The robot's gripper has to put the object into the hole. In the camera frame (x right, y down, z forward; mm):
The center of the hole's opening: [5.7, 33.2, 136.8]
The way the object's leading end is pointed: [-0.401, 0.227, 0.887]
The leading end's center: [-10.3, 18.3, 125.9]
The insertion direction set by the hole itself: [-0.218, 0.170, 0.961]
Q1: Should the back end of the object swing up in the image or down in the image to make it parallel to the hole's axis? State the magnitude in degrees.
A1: down, 4°
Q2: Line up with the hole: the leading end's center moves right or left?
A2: right
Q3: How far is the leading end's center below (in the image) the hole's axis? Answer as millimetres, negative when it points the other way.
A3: -12.7
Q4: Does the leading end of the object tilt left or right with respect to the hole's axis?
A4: left
